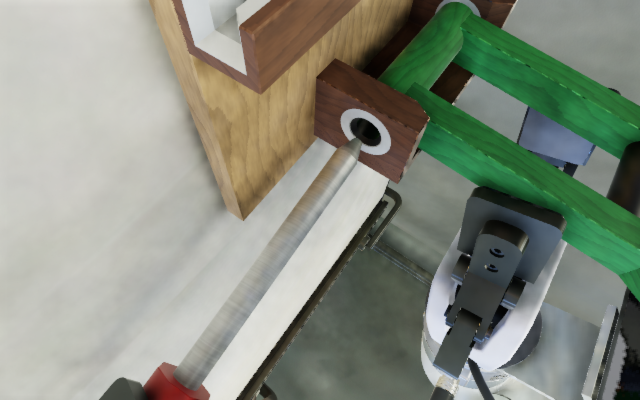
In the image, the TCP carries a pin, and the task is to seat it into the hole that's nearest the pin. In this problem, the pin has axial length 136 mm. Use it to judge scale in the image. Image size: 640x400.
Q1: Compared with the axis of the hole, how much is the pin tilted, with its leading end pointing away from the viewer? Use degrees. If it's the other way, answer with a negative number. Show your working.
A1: If it were straight, the pin would be seen about 56° from end-on
It's seen about 66° from end-on
Its back end leans 66 - 56 = 10° away from the viewer, so its leading end points toward the viewer
=> -10

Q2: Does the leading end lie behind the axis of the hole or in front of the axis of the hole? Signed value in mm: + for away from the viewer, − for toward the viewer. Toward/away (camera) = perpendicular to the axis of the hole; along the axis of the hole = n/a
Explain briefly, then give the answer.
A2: Leading end at x=358, y=140, hole at x=365, y=132
Gap along the axis ≈ 2.9 mm
Pushed straight in, it lands at x=362, y=135
Its miss has a component of 4.4 px away from the viewer
Scale that way ≈ 1.61 px/mm
Offset = 4.4 / 1.61 = 2.7 mm
=> 2.7

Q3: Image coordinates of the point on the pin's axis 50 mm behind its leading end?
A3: x=276, y=254

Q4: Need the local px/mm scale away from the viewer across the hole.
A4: 1.6

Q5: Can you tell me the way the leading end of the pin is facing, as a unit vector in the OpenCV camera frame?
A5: [0.56, -0.79, 0.24]

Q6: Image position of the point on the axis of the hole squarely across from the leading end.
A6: x=361, y=137

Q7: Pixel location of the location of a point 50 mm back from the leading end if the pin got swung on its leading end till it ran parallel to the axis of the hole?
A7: x=271, y=245
